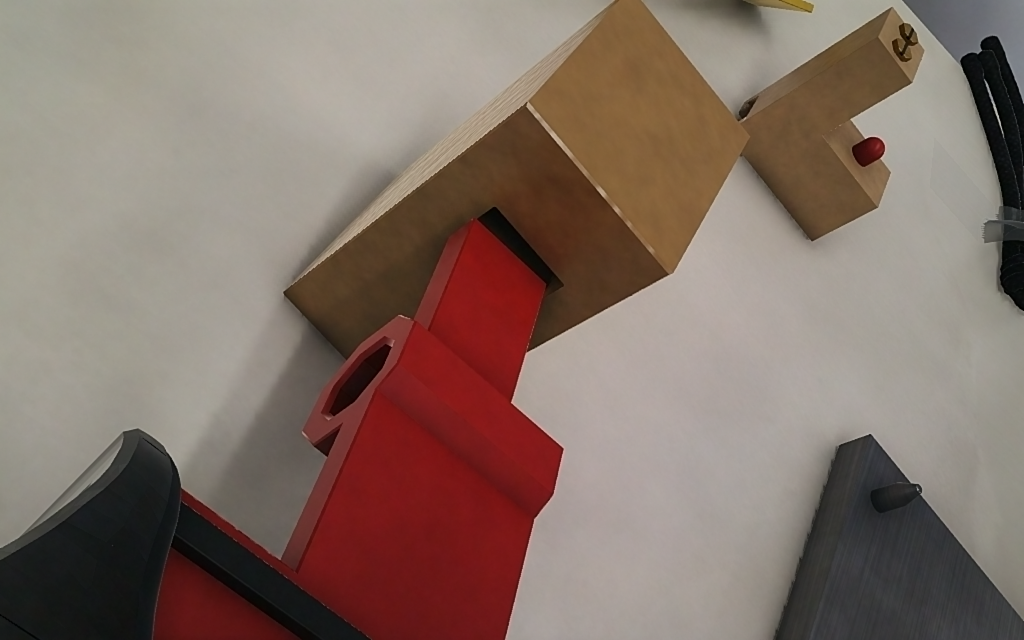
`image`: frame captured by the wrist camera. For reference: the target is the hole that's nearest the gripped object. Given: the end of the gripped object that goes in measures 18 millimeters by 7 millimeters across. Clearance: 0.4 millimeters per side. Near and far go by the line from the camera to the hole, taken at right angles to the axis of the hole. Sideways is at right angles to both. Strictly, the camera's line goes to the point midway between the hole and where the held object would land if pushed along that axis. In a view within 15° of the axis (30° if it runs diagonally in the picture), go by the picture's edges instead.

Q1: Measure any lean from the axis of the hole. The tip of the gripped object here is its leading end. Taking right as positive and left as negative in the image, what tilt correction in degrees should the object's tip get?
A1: 11°
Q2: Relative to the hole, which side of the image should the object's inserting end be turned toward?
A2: Right
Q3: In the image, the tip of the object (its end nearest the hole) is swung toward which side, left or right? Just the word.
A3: left
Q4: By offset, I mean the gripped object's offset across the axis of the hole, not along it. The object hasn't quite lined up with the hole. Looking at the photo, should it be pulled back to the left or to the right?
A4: It should be pulled back to the right.
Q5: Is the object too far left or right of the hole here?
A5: left
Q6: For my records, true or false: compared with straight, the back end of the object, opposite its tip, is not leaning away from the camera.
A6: True
